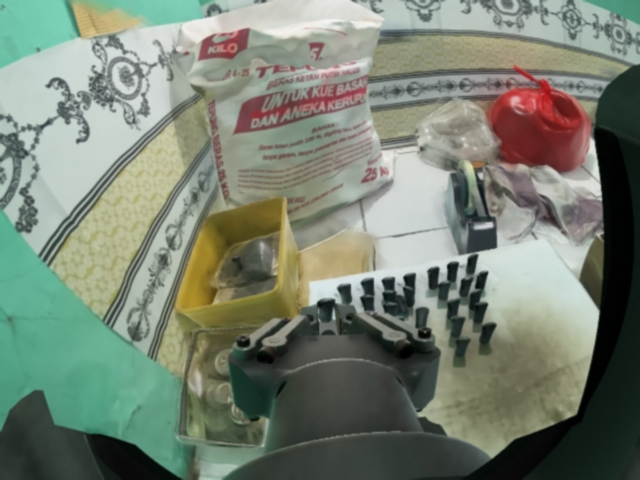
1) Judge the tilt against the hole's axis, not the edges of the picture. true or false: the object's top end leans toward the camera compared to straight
true
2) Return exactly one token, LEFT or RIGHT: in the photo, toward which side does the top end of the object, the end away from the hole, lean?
RIGHT
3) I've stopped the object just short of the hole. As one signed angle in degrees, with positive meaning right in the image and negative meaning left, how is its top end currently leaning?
11.8°
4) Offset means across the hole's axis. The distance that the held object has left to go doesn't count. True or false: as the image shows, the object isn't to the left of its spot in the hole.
True
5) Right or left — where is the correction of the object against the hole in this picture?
Left
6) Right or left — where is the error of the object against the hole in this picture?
Right
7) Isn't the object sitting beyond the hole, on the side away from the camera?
Yes
